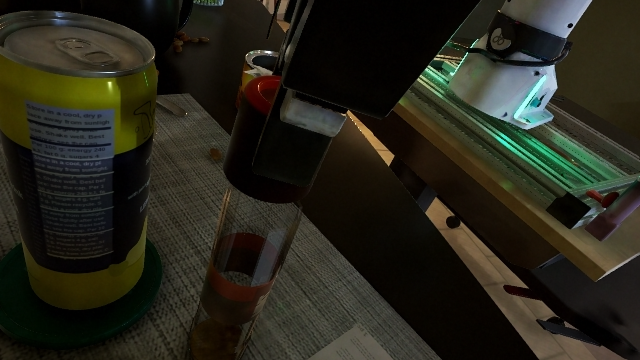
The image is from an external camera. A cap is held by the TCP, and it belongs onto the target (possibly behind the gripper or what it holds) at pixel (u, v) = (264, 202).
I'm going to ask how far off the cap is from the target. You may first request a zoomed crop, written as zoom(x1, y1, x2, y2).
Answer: zoom(170, 110, 320, 260)
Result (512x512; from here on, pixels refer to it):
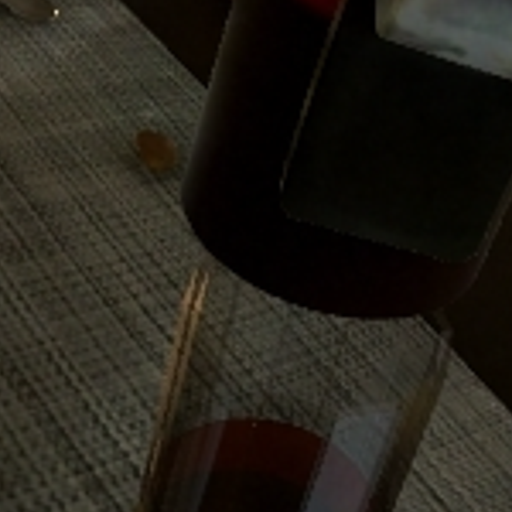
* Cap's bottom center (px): [335, 217]
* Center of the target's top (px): [322, 316]
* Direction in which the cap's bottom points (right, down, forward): [-0.33, 0.76, 0.56]
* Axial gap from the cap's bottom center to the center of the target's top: 5.2 mm
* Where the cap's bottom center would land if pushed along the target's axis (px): [326, 249]

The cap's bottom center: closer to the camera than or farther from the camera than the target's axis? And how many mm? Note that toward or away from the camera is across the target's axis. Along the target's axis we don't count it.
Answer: 13.0 mm farther

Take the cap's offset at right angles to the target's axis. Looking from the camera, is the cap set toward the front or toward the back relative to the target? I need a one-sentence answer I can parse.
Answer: It is set toward the back.

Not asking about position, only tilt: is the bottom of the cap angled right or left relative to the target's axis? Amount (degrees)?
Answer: 1.0° left
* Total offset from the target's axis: 13.2 mm
